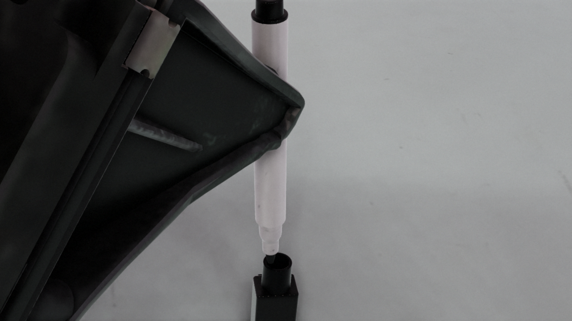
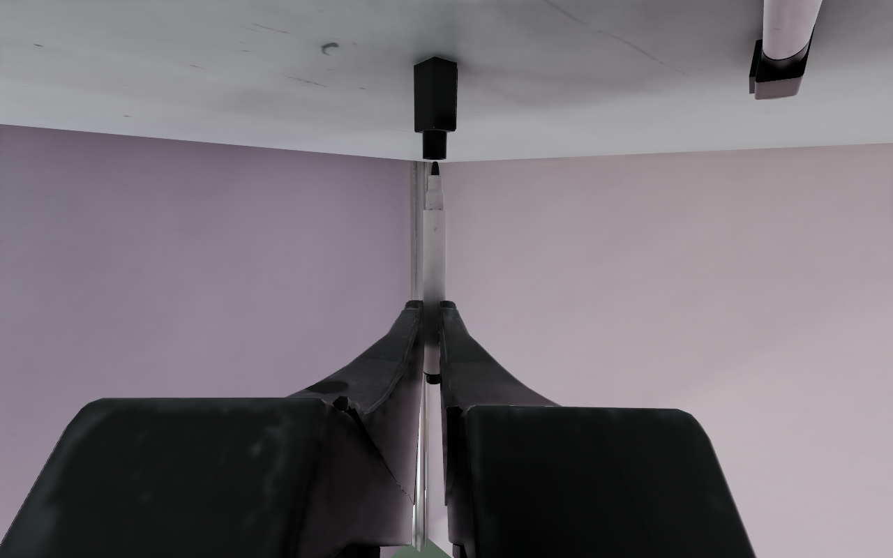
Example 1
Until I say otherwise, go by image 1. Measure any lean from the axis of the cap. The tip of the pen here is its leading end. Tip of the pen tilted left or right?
Right
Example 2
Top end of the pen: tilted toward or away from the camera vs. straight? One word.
toward
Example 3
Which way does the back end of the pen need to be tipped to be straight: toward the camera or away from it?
The back end needs to be tipped away from the camera.
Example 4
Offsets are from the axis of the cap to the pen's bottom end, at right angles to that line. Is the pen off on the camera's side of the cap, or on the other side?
the camera's side
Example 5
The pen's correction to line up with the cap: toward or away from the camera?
Away
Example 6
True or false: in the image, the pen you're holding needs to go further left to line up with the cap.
False
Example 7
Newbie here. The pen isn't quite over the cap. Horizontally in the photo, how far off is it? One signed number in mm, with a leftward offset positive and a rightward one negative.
+2.2 mm
